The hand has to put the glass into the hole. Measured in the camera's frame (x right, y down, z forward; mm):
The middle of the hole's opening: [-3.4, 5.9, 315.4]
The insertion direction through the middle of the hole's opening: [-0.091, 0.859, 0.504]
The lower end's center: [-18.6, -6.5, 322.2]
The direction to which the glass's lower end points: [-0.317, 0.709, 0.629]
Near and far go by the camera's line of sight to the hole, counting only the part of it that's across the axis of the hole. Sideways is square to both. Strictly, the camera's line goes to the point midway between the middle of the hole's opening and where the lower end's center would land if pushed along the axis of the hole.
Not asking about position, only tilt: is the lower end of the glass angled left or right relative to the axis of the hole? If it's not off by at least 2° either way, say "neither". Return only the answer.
Left
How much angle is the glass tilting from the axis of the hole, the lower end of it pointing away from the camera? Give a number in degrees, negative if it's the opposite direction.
11
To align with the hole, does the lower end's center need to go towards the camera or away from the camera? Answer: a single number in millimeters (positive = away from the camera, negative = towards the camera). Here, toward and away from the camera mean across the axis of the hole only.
-11.9
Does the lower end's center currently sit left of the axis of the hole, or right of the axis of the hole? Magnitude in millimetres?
Left, 15.9 mm
